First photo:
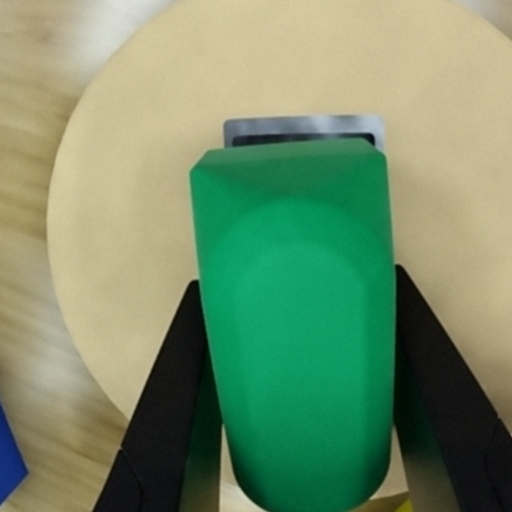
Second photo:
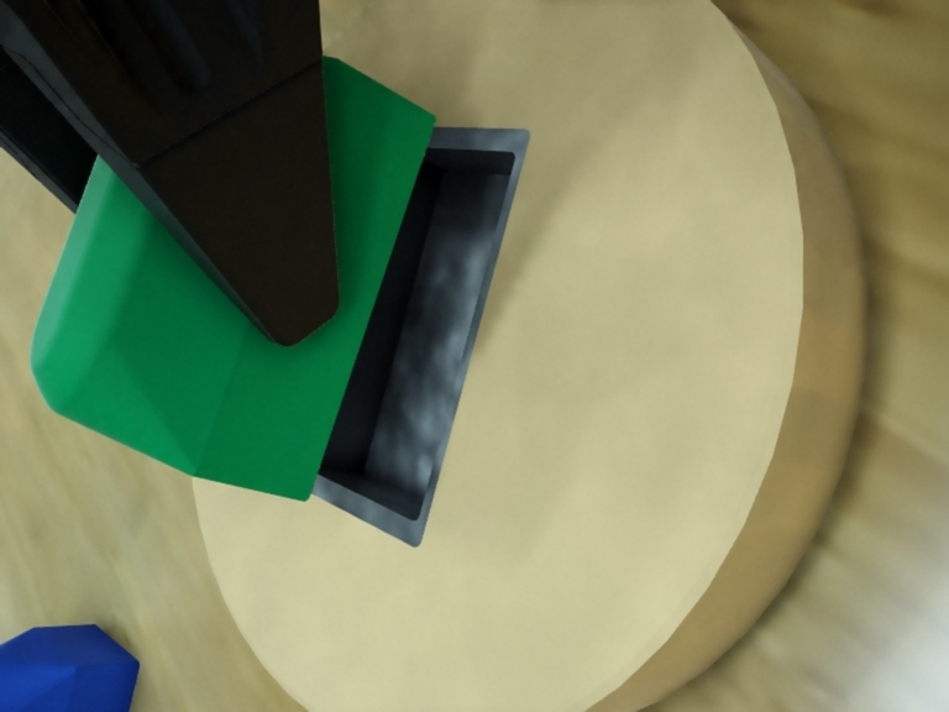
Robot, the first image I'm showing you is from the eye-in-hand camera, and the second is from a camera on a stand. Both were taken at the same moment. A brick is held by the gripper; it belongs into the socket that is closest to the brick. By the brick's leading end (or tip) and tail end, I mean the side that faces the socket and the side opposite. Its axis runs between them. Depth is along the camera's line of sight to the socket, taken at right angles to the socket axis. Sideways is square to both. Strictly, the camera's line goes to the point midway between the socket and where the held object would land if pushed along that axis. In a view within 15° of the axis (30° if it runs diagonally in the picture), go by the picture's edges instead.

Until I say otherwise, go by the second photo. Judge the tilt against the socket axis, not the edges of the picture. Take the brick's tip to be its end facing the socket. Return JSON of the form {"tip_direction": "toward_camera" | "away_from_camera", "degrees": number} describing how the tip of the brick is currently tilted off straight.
{"tip_direction": "toward_camera", "degrees": 10}
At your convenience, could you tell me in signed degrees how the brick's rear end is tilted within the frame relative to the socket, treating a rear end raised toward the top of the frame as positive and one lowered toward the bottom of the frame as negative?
+5°
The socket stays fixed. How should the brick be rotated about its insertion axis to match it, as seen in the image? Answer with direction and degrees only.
clockwise 2 degrees
